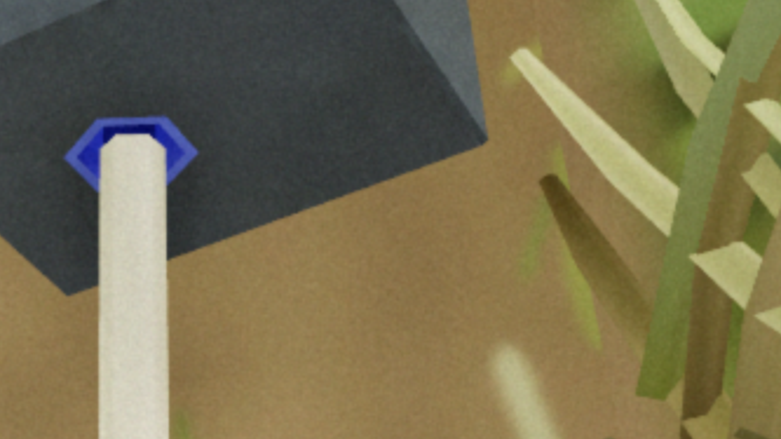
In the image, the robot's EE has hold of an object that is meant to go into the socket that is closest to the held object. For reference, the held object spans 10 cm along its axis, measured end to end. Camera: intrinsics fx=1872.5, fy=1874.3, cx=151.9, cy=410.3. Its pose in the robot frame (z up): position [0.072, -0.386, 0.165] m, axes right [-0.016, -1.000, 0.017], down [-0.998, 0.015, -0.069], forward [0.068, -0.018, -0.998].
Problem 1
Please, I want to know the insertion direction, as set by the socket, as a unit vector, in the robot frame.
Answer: [0.89, 0.00, -0.46]
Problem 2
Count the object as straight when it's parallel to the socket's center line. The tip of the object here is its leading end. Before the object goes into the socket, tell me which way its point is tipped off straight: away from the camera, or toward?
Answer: Toward
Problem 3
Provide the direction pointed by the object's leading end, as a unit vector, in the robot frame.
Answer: [0.95, -0.01, -0.31]
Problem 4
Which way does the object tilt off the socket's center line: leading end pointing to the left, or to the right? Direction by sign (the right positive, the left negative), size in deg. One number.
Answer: 1
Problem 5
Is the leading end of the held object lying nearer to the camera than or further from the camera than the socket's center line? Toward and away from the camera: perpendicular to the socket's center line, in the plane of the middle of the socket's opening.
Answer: nearer
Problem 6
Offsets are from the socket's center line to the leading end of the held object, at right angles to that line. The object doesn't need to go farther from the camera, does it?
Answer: Yes, it does.
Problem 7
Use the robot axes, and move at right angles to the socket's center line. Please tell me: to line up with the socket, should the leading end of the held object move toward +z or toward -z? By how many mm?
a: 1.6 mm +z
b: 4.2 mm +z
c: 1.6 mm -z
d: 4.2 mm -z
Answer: d
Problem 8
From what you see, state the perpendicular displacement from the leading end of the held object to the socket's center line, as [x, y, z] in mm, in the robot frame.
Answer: [-2.2, 0.1, -4.2]
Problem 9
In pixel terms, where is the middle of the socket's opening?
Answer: (131, 155)
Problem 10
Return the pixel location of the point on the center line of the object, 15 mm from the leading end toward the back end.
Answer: (133, 335)
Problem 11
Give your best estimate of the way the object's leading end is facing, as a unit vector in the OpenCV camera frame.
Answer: [-0.01, -0.93, 0.37]
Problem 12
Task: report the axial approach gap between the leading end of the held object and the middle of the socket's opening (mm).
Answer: 3.3 mm
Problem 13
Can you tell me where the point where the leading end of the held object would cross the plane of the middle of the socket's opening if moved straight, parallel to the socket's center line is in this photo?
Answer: (131, 114)
